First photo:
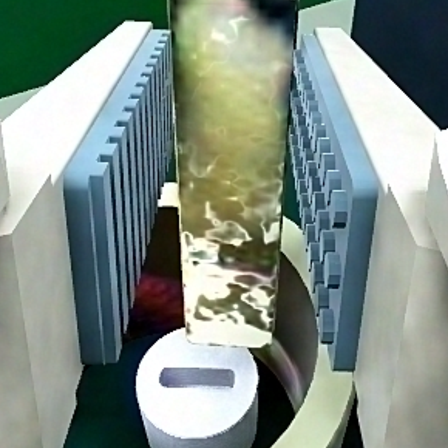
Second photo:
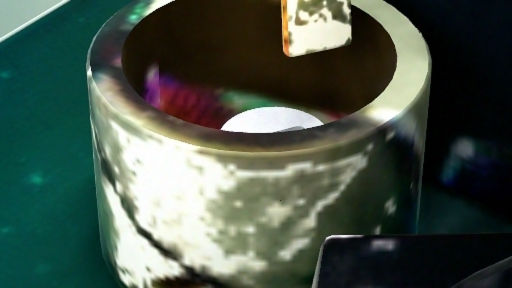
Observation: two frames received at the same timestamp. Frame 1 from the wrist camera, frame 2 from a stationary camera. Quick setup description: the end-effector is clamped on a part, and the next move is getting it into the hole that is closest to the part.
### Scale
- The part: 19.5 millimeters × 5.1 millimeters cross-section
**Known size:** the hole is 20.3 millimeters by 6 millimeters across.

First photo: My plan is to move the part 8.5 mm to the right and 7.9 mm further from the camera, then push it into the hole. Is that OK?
No. That move goes the wrong way. Swing the part's top 8 degrees nearer to the camera, pivoting on its bottom. Shift the part 8.5 mm to the left and 7.9 mm further from the camera. Then slide it straight in.
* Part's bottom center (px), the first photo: (229, 340)
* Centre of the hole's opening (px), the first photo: (197, 378)
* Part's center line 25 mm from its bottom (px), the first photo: (230, 261)
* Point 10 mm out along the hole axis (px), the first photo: (195, 359)
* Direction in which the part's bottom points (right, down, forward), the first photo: [-0.02, 0.77, 0.64]
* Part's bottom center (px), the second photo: (317, 50)
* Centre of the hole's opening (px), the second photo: (274, 138)
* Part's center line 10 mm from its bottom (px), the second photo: (316, 16)
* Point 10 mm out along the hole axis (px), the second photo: (274, 109)
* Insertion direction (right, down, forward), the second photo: [0.00, 0.81, 0.59]
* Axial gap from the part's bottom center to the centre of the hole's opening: 31.3 mm
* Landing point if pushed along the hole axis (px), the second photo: (314, 143)
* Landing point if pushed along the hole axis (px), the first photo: (231, 403)
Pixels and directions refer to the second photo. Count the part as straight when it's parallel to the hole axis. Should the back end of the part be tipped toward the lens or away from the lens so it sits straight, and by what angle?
Toward the lens, 8°
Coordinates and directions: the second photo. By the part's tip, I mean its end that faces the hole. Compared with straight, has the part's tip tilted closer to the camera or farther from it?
Closer to the camera.
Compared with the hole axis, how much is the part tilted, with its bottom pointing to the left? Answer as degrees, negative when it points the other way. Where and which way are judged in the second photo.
-3
